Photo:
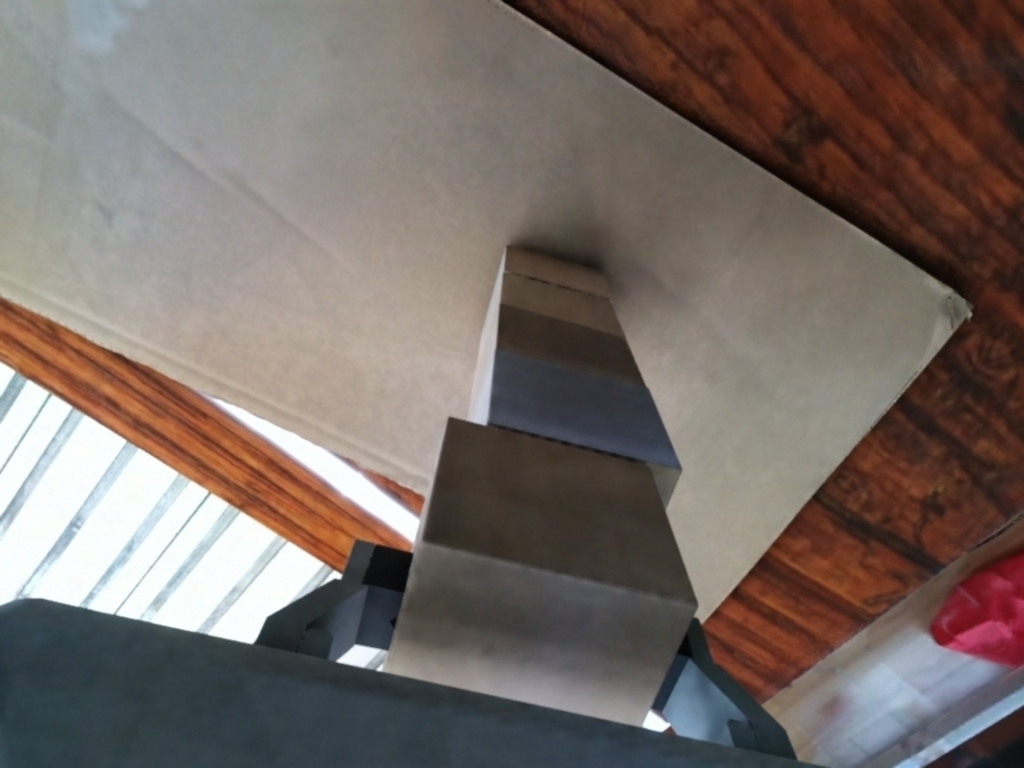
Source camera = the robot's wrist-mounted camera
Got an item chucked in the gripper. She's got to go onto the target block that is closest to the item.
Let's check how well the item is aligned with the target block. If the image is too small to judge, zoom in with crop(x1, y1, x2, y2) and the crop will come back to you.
crop(320, 178, 910, 768)
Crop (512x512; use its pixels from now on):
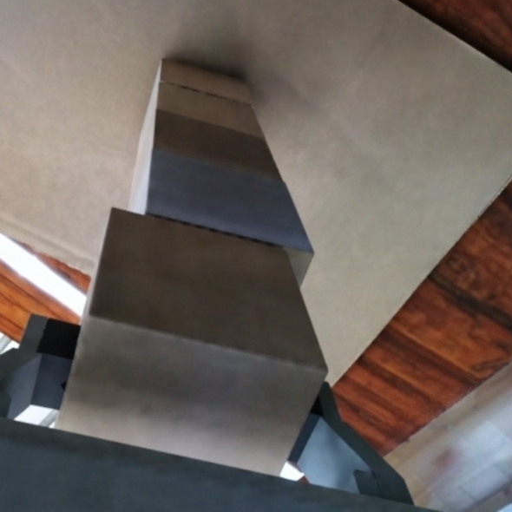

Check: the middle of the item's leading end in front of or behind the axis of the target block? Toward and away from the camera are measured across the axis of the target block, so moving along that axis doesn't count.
In front

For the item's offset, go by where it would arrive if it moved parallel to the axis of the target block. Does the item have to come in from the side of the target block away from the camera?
No

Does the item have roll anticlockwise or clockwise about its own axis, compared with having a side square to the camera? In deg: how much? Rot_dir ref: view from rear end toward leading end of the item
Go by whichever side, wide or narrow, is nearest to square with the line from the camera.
Clockwise, 17 degrees
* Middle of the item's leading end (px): [174, 304]
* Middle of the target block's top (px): [204, 307]
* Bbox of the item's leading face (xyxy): [70, 205, 286, 391]
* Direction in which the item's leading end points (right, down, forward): [0.00, -0.38, 0.93]
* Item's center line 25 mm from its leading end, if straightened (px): [174, 352]
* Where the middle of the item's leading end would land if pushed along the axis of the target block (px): [174, 299]
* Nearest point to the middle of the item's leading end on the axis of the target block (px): [205, 313]
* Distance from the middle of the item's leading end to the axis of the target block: 11.0 mm
